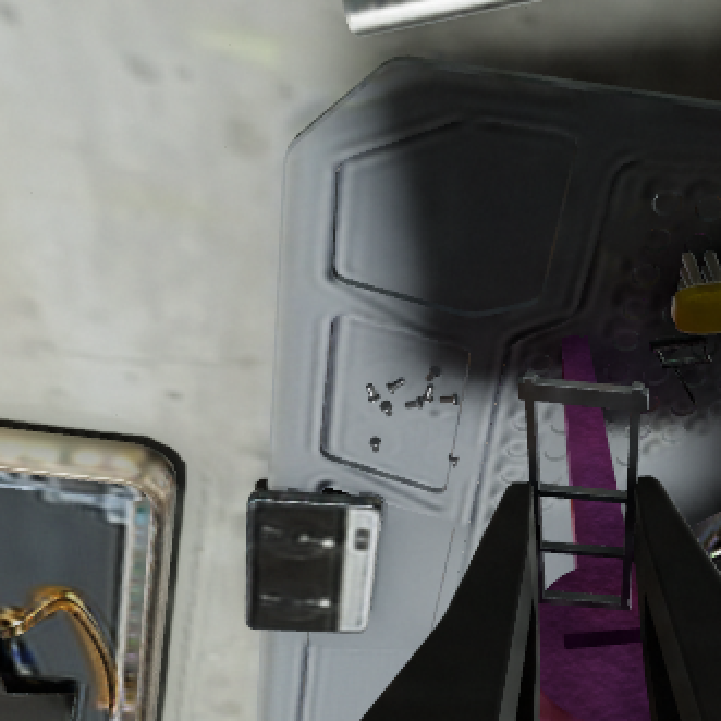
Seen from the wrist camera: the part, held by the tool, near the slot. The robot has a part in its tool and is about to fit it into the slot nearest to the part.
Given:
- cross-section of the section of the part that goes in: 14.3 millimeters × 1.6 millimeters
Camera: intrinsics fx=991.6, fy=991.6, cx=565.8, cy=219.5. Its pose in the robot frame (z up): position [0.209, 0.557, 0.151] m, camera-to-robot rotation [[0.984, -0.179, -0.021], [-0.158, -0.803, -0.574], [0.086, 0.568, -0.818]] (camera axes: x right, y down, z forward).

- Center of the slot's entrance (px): (615, 637)
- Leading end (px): (582, 605)
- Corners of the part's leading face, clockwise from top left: (536, 595), (631, 607), (630, 616), (534, 604)
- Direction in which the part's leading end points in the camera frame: [0.01, 0.87, 0.50]
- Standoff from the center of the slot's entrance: 2.6 mm
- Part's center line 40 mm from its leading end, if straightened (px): (578, 413)
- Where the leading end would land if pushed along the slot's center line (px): (583, 616)
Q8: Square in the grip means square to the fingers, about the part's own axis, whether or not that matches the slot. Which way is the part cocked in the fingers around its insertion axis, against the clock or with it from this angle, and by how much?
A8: With the clock, 11.1°
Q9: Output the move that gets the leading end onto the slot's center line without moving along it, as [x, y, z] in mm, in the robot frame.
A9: [4.3, -0.6, 3.9]
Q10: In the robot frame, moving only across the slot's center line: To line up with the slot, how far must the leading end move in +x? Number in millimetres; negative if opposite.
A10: 4.3
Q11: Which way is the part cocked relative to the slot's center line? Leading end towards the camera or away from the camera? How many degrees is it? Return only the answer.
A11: Towards, 5.0°
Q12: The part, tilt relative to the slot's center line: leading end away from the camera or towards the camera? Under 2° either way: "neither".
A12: Towards
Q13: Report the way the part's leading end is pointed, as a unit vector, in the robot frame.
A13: [-0.15, -0.98, 0.09]
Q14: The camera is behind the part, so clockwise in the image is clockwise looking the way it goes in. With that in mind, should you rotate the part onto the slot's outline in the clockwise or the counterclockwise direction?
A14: Rotate it in the counterclockwise direction.
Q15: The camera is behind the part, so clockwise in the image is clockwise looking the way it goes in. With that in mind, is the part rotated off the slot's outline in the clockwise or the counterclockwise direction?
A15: It's rotated off in the clockwise direction.
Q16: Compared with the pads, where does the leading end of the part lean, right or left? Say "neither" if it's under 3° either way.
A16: neither
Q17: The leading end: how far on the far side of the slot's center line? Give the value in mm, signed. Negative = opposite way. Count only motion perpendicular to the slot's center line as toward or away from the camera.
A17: 3.4
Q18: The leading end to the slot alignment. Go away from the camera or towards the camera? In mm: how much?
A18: Towards, 3.4 mm
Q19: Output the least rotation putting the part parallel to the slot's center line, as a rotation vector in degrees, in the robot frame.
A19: [5, -1, 1]
